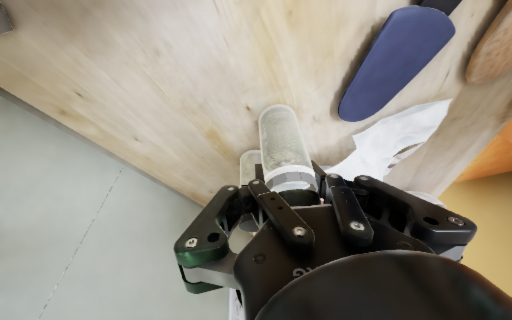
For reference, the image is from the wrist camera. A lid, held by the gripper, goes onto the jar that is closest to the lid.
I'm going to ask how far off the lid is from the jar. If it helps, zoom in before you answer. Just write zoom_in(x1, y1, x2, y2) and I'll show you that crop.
zoom_in(230, 130, 340, 240)
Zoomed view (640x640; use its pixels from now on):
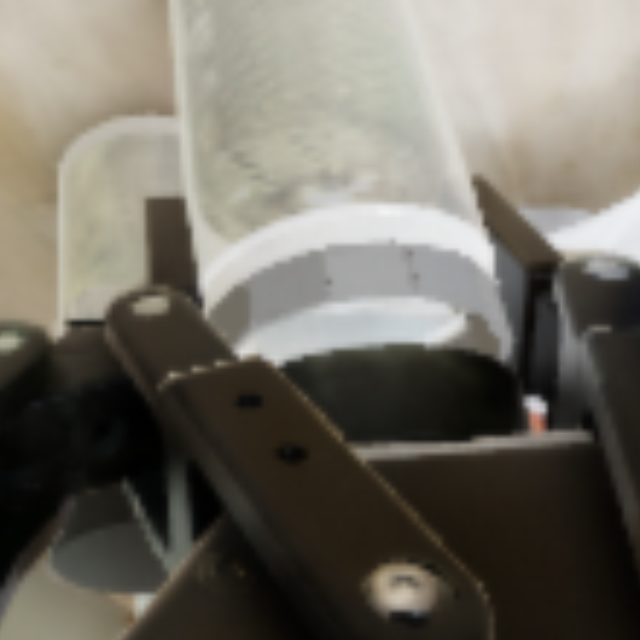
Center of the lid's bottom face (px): (350, 418)
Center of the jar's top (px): (358, 373)
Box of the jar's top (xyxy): [211, 293, 509, 437]
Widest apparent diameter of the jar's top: 301 px
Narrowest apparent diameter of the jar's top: 139 px
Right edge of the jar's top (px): (511, 347)
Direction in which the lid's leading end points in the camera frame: [-0.07, -0.80, 0.59]
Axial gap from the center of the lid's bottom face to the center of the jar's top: 3.1 mm
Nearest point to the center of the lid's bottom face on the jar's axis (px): (362, 393)
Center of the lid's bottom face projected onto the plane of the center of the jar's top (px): (346, 399)
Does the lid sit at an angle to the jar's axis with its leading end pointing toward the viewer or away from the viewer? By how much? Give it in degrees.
Toward, 3°
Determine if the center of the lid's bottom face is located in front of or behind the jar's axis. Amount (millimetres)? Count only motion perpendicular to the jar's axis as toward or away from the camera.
Behind, 7.8 mm
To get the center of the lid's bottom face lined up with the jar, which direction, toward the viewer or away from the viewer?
Toward
